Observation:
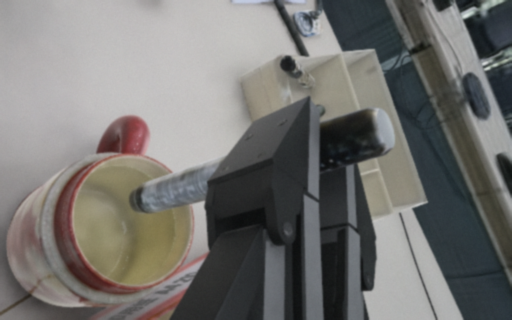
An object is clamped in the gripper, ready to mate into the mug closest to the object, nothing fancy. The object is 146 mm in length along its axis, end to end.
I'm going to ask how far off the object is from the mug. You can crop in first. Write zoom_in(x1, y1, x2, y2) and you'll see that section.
zoom_in(0, 30, 290, 320)
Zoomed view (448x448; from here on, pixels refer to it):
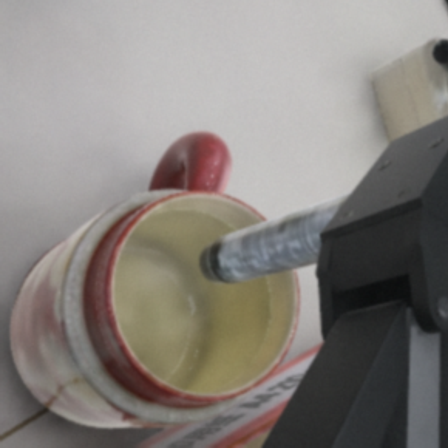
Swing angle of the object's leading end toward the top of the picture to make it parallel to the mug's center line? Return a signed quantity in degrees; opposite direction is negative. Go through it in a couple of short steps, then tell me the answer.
Leading end at [216, 263]
50 mm back along its center line: [302, 238]
If it were straight, that would be at [296, 229]
The difference has a component of 10.9 px toward the bottom of the picture
At about 3.18 px/mm, that's 10.9 / 3.18 = 3.4 mm
Its rear end leans asin(3.4 / 50) = 4° that way, so its leading end points toward the top of the picture
=> -4
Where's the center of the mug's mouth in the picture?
[216, 290]
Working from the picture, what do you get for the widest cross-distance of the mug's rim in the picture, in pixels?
199 px
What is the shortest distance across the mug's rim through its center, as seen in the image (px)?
180 px
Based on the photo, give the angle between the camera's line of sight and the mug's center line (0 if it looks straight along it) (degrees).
31°
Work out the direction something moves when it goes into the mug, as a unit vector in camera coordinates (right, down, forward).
[-0.71, 0.29, 0.64]
